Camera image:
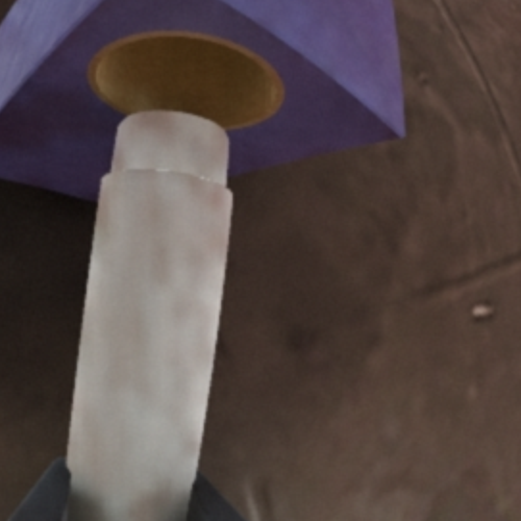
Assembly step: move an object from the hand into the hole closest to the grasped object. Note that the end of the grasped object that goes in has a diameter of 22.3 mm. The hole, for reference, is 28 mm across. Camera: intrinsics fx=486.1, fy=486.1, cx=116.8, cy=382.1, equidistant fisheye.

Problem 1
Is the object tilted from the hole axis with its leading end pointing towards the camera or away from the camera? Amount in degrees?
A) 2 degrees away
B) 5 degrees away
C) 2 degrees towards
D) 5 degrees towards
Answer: D

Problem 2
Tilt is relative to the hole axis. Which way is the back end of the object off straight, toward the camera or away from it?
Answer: Away from the camera, by 5°.

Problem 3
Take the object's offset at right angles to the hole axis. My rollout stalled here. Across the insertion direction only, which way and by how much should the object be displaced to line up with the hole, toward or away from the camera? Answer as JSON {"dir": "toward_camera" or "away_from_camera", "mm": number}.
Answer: {"dir": "toward_camera", "mm": 9.0}

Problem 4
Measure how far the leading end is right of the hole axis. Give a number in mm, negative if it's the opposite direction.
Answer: -1.1

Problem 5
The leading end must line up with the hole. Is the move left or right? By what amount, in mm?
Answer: Right, 1.1 mm

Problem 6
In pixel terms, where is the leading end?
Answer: (173, 130)

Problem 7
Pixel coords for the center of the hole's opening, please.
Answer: (185, 88)

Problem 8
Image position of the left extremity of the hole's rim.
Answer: (95, 80)

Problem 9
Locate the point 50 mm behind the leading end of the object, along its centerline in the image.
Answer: (137, 417)

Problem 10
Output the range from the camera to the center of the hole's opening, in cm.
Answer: 8.1 cm

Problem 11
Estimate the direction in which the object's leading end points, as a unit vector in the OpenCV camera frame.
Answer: [0.12, -0.98, -0.17]

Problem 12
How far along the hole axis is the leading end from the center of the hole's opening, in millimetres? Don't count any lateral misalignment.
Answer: 3.6 mm

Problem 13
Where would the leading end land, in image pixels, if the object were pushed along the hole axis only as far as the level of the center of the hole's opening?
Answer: (176, 112)

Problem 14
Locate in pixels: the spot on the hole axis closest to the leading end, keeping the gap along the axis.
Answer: (183, 107)

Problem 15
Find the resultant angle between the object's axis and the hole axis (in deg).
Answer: 5 degrees
